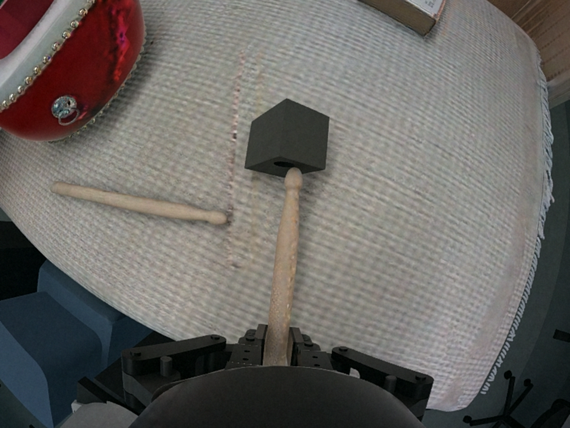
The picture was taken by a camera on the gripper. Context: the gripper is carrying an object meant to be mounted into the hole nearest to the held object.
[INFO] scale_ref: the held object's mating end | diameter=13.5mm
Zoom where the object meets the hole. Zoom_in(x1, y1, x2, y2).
zoom_in(230, 140, 340, 250)
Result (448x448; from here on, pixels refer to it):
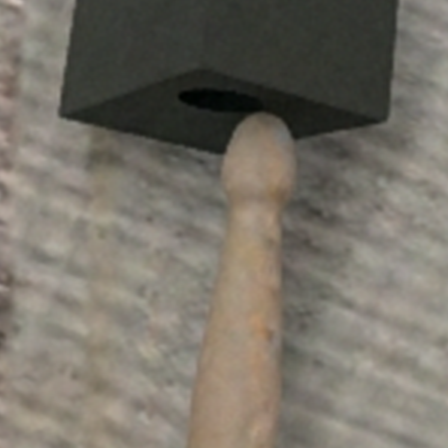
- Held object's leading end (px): (265, 115)
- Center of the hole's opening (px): (221, 101)
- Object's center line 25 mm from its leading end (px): (252, 247)
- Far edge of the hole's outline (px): (221, 112)
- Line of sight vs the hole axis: 76°
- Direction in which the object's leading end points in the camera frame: [0.10, -0.98, 0.18]
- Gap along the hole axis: 1.3 mm
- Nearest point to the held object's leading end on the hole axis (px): (220, 108)
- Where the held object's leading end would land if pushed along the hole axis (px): (265, 109)
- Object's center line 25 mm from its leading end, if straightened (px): (249, 249)
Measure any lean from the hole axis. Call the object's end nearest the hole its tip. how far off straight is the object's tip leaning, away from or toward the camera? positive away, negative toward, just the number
+7°
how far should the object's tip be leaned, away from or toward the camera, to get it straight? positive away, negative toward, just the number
-7°
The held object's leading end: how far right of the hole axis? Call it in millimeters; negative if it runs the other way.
8.2
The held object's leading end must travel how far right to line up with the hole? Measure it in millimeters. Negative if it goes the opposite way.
-8.2
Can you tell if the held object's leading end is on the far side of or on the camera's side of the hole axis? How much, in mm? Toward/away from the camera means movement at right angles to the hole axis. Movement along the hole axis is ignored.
Unclear from this view: somewhere between 5.0 mm to the camera's side and 5.0 mm to the far side. I'd look again from closer, or from another side.
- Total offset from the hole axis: 8.5 mm
